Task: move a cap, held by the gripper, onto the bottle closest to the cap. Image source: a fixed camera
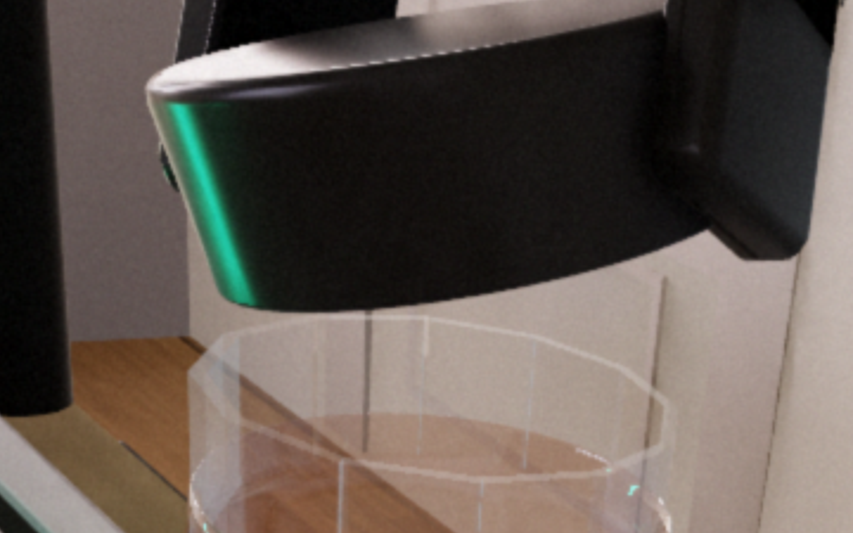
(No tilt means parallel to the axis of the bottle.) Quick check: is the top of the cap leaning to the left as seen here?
Yes.
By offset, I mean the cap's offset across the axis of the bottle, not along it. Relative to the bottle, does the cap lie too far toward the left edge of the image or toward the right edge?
It lies too far toward the right edge.
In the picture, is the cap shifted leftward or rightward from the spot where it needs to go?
It's shifted rightward.
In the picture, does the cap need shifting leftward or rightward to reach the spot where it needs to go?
It needs shifting leftward.
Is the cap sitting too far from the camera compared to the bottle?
Yes
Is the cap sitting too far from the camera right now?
Yes
